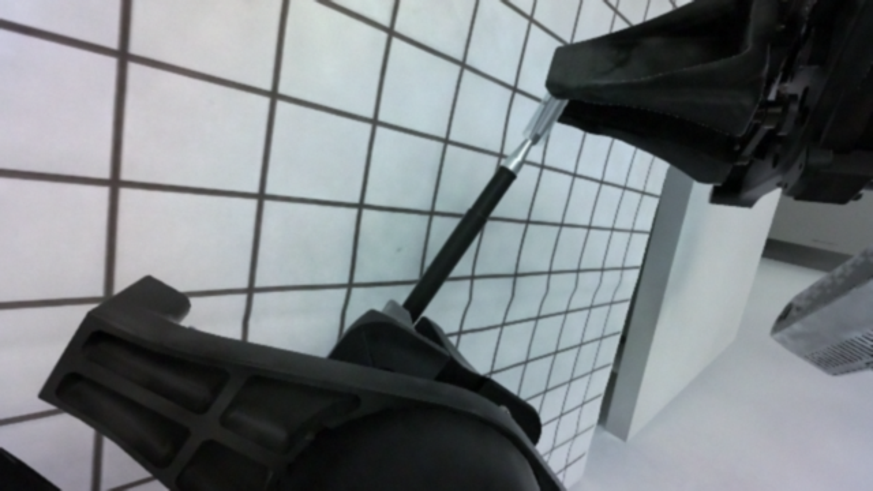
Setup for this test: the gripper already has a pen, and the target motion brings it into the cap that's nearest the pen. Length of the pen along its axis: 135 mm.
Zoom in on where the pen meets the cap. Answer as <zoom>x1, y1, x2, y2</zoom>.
<zoom>450, 90, 590, 230</zoom>
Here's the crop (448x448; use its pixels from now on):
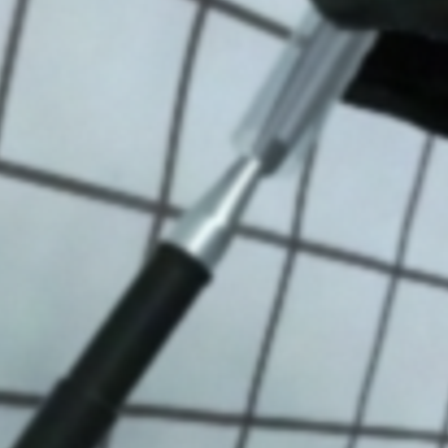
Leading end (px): [254, 161]
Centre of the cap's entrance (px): [264, 153]
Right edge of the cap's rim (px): [295, 170]
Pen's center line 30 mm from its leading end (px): [119, 353]
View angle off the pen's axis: 72.1°
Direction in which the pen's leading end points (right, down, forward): [0.57, -0.82, 0.00]
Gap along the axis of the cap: 2.8 mm
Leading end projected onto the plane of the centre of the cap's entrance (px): [264, 143]

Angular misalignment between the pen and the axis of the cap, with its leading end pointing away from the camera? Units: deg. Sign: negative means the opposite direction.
-10.6

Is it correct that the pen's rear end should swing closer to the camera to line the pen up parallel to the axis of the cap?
Yes

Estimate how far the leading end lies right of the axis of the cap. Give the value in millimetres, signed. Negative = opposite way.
-0.6

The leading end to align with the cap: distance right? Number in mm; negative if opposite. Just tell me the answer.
0.6

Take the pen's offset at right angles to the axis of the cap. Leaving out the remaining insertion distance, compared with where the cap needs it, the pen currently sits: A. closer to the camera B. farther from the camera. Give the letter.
A

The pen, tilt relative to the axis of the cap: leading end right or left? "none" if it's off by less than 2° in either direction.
Right

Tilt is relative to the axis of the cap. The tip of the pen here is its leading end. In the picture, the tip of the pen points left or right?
right
